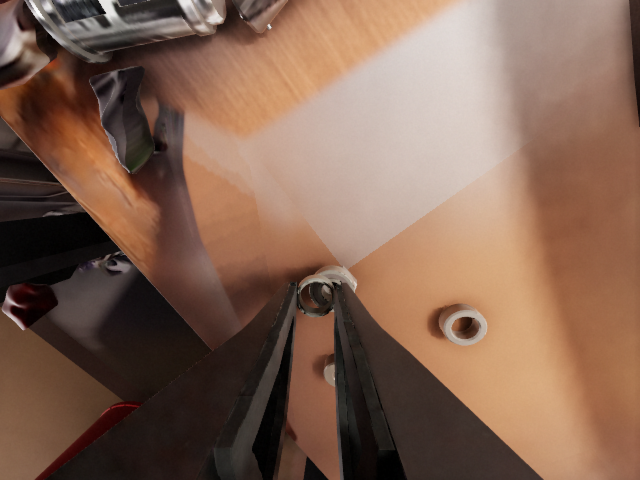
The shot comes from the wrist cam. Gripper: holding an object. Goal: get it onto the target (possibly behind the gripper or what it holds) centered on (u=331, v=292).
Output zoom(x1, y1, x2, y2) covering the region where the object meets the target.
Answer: zoom(250, 230, 370, 350)
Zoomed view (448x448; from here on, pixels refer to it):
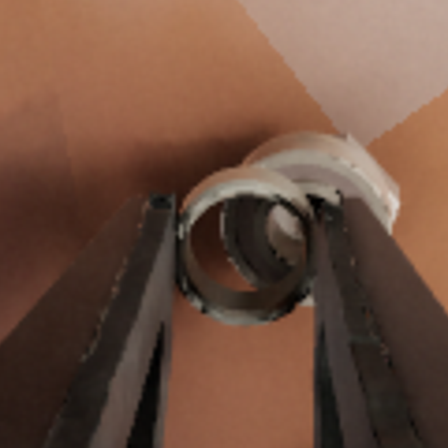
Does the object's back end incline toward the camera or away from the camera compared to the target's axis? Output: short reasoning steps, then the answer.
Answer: Leading end at (246, 234)
10 mm back along its center line: (244, 265)
If it were straight, that would be at (235, 276)
The difference has a component of 12.1 px toward the camera
At about 8.01 px/mm, that's 12.1 / 8.01 = 1.5 mm
Its back end leans asin(1.5 / 10) = 9° that way, so its leading end points away from the camera
Answer: Toward
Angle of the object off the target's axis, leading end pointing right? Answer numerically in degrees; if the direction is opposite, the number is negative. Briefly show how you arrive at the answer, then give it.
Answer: Leading end at (246, 234)
10 mm back along its center line: (244, 265)
If it were straight, that would be at (235, 276)
The difference has a component of 7.0 px right
At about 8.99 px/mm, that's 7.0 / 8.99 = 0.8 mm
Its back end leans asin(0.8 / 10) = 5° that way, so its leading end points left
Answer: -5
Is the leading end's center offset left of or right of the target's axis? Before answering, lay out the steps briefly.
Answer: Leading end at (246, 234), target at (305, 232)
Gap along the axis ≈ 2.7 mm
Pushed straight on, it lands at (249, 224)
Its miss has a component of 56.0 px left
Scale that way ≈ 7.98 px/mm
Offset = 56.0 / 7.98 = 7.0 mm
Answer: Left
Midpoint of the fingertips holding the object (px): (245, 239)
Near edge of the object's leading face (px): (260, 166)
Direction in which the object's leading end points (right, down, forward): [0.01, -0.11, 0.99]
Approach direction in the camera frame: [0.12, -0.25, 0.96]
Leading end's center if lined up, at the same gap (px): (303, 242)
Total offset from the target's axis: 7.0 mm
